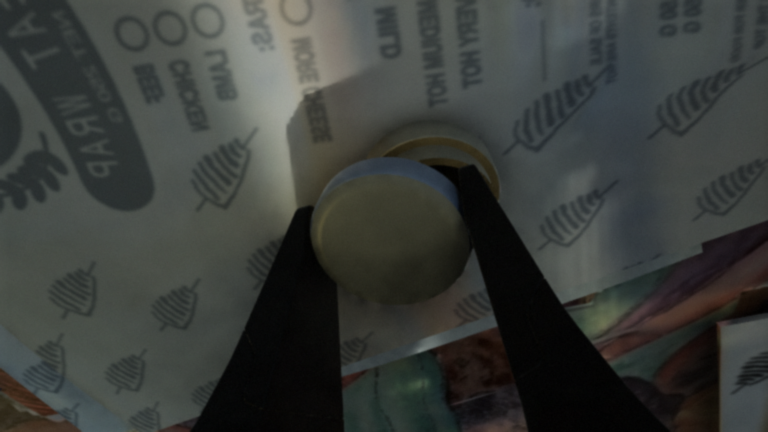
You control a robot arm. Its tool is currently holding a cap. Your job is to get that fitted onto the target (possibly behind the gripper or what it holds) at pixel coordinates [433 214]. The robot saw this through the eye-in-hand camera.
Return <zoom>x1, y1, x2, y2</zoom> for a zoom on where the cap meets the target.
<zoom>100, 0, 520, 420</zoom>
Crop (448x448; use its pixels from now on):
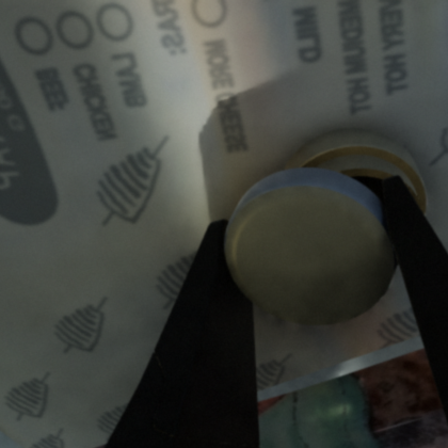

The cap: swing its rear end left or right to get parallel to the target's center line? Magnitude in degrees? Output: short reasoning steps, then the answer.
Leading end at (312, 241)
10 mm back along its center line: (306, 266)
If it were straight, that would be at (314, 268)
The difference has a component of 7.2 px left
At about 4.52 px/mm, that's 7.2 / 4.52 = 1.6 mm
Its rear end leans asin(1.6 / 10) = 9° that way, so its leading end points right
=> 9 degrees right

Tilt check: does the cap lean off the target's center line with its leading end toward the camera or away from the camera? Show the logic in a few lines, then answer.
Leading end at (312, 241)
10 mm back along its center line: (306, 266)
If it were straight, that would be at (314, 268)
The difference has a component of 2.6 px toward the camera
At about 3.52 px/mm, that's 2.6 / 3.52 = 0.7 mm
Its rear end leans asin(0.7 / 10) = 4° that way, so its leading end points away from the camera
=> away

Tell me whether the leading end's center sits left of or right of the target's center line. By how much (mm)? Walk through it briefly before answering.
Leading end at (312, 241), target at (355, 228)
Gap along the axis ≈ 5.8 mm
Pushed straight on, it lands at (311, 228)
Its miss has a component of 43.9 px left
Scale that way ≈ 4.05 px/mm
Offset = 43.9 / 4.05 = 10.8 mm
=> 10.8 mm left

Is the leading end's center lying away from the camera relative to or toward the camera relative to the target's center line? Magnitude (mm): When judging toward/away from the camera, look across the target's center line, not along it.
2.0 mm toward

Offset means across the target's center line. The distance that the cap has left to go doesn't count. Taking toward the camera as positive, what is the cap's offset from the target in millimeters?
2.0 mm

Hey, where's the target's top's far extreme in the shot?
(361, 279)

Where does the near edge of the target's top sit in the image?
(349, 168)

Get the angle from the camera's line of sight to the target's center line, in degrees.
36

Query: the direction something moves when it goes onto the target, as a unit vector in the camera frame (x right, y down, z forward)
[-0.03, -0.57, 0.82]

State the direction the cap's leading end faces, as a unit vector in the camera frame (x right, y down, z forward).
[0.14, -0.53, 0.84]

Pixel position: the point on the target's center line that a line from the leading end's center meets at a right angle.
(358, 242)
